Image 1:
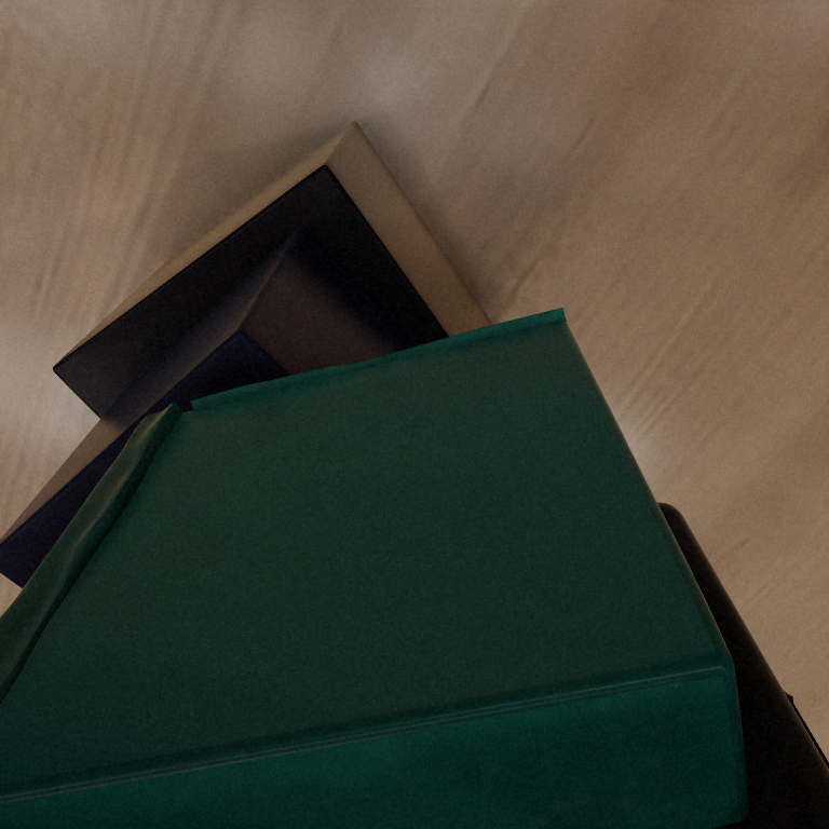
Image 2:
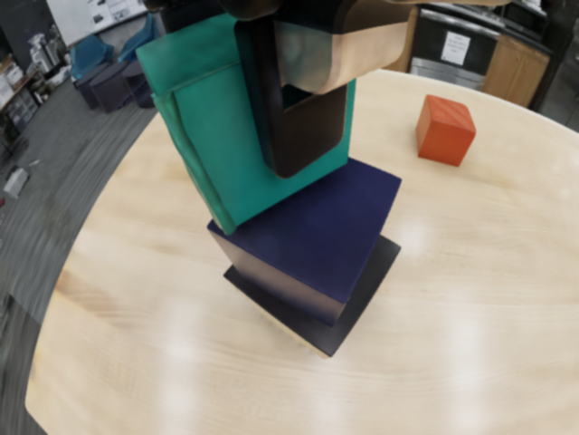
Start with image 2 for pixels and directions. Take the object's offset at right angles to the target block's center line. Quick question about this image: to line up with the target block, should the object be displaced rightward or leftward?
It should be displaced rightward.

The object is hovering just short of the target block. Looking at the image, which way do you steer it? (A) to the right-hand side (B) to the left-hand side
A

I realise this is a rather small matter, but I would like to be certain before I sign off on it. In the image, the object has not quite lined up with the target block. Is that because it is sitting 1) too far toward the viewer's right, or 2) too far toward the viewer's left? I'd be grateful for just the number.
2

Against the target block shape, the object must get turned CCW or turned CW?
CCW

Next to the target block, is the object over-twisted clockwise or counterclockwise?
clockwise

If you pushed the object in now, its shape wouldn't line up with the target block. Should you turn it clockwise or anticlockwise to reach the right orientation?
Turn it anticlockwise.

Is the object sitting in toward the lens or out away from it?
out

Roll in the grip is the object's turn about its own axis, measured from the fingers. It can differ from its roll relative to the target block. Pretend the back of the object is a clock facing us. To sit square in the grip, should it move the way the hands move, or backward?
It should move backward, 5°.

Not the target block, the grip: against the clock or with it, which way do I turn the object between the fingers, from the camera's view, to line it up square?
against

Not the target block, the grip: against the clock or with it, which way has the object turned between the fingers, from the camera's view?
with
